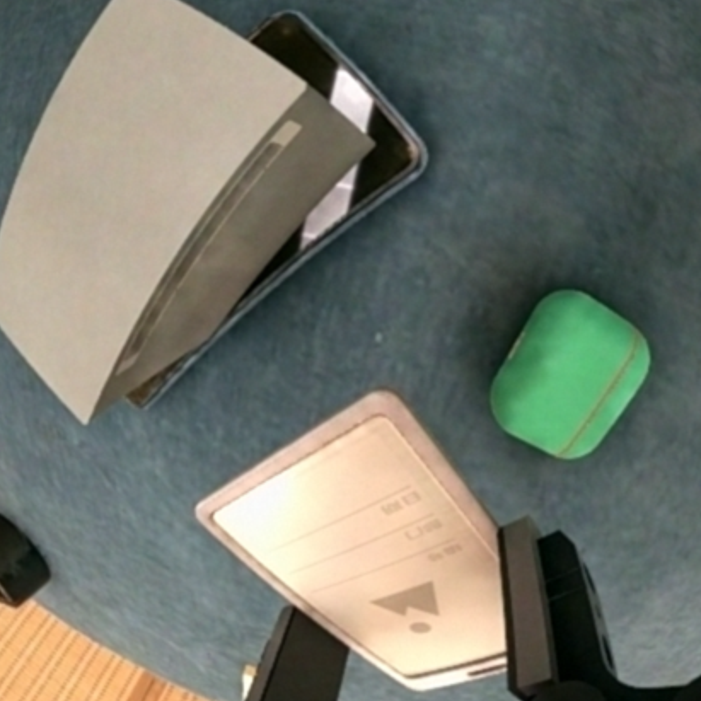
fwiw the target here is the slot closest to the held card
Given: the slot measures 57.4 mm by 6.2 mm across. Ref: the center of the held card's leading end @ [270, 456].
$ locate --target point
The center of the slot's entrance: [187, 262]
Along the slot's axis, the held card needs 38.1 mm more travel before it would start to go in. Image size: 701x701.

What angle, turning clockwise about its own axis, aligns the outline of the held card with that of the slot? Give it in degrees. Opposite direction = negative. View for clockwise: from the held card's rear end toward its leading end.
-1

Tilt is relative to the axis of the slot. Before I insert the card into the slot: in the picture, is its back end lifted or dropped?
Dropped

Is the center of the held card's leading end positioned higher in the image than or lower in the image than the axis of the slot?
lower

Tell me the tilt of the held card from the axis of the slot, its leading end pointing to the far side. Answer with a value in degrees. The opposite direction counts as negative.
-6

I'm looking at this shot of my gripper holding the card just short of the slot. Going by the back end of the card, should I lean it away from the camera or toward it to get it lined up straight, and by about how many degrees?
Toward the camera, 6°

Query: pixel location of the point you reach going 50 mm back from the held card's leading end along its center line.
[415, 601]

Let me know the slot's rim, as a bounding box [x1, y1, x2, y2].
[122, 141, 284, 362]

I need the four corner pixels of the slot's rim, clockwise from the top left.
[270, 141], [284, 145], [138, 353], [122, 362]

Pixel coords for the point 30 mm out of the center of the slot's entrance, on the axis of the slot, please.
[295, 366]

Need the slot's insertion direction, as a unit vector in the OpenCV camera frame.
[-0.70, -0.67, -0.22]

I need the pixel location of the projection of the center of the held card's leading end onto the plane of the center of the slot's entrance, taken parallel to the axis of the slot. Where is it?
[129, 321]
